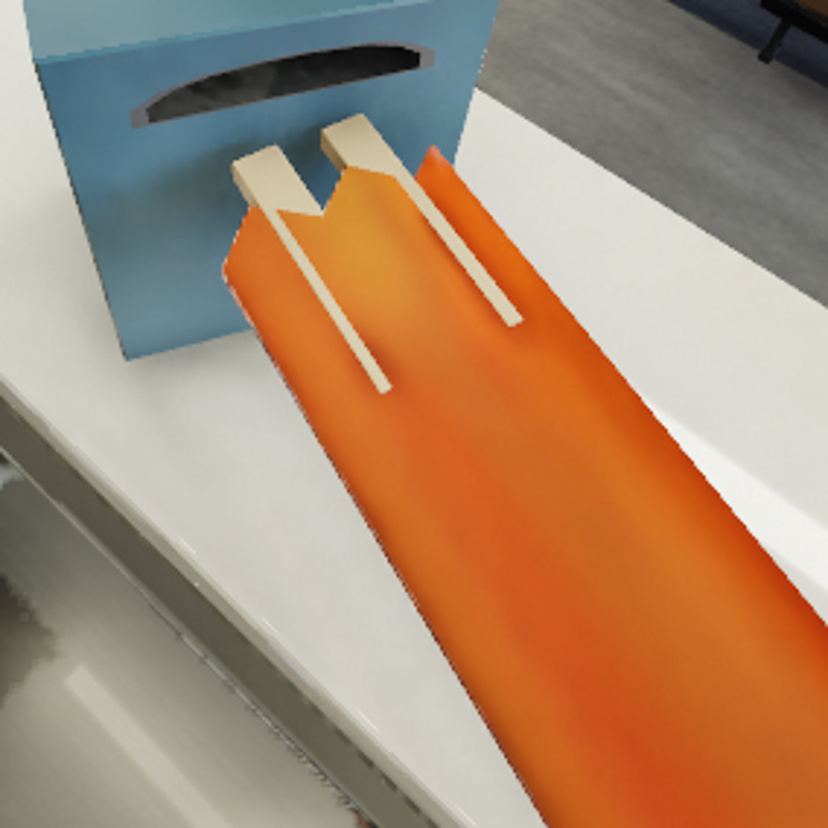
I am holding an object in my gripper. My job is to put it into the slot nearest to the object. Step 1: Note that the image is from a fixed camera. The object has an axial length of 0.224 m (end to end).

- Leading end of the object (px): (298, 144)
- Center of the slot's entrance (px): (289, 76)
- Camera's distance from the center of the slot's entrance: 8.3 cm
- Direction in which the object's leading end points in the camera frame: [-0.53, -0.71, 0.47]
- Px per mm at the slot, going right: 10.6
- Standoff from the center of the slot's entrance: 1.5 mm
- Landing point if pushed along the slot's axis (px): (294, 134)
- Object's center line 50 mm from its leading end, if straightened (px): (494, 668)

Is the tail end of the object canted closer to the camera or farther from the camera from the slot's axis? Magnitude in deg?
Farther, 3°

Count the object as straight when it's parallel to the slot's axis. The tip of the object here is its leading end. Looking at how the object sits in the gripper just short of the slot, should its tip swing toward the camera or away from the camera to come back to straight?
Its tip should swing 3° away from the camera.

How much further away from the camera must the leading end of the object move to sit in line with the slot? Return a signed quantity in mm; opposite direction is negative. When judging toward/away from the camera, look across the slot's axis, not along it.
-8.5

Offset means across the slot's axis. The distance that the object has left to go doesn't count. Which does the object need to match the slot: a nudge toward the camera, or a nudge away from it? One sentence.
It needs a nudge toward the camera.

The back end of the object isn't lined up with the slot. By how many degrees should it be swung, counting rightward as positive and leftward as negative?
-12°
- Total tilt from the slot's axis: 13°
